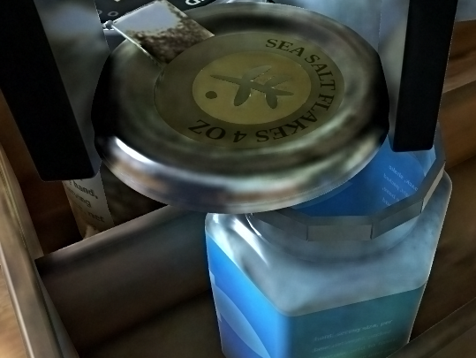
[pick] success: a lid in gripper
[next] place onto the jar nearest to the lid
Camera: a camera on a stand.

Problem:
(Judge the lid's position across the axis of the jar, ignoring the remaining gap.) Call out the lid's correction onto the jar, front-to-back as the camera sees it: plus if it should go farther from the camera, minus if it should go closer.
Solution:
+3 mm

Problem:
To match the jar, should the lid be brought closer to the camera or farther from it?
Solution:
Farther

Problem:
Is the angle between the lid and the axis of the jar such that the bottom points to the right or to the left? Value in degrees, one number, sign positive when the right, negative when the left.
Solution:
-1
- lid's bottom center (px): (252, 102)
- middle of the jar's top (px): (340, 138)
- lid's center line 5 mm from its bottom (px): (250, 81)

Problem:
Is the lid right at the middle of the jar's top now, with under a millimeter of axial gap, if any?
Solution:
no
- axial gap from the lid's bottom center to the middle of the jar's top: 13 mm
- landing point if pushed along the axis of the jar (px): (255, 154)
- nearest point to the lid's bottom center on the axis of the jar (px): (342, 89)
